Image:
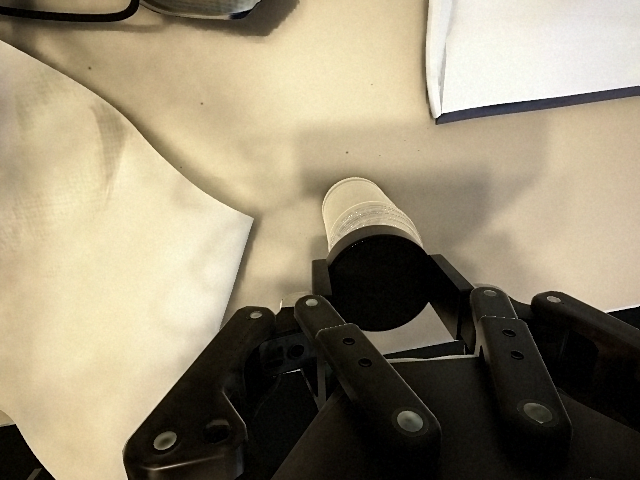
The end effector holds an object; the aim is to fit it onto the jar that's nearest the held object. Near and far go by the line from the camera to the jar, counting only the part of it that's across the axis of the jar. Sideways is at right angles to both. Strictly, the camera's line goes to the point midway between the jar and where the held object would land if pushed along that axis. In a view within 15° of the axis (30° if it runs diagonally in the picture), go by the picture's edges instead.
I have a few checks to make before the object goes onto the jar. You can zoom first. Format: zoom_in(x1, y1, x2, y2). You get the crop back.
zoom_in(290, 190, 470, 370)
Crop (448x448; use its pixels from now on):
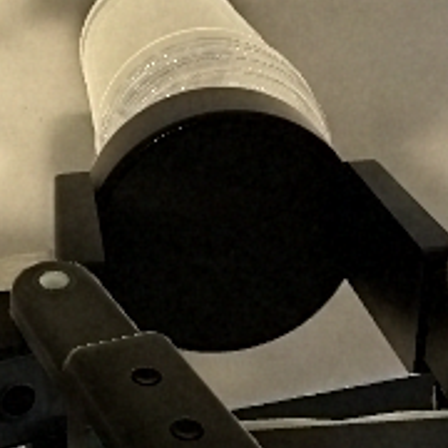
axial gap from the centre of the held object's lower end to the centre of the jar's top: 4 mm
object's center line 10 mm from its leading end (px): [221, 232]
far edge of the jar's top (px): [266, 264]
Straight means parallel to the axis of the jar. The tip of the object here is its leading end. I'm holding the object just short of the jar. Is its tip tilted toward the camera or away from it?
Toward the camera.
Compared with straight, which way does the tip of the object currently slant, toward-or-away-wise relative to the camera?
Toward the camera
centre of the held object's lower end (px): [211, 207]
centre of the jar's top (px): [225, 177]
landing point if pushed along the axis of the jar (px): [207, 197]
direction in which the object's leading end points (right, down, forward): [-0.05, -0.38, 0.92]
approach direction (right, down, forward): [-0.04, -0.34, 0.94]
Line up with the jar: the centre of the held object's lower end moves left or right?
right
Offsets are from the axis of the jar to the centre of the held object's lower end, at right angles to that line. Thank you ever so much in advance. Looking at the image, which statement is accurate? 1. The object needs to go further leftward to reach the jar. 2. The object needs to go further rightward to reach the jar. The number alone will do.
2
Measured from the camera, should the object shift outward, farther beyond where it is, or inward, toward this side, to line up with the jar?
Inward
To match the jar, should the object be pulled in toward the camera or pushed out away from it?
Pulled in
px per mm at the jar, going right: 5.2
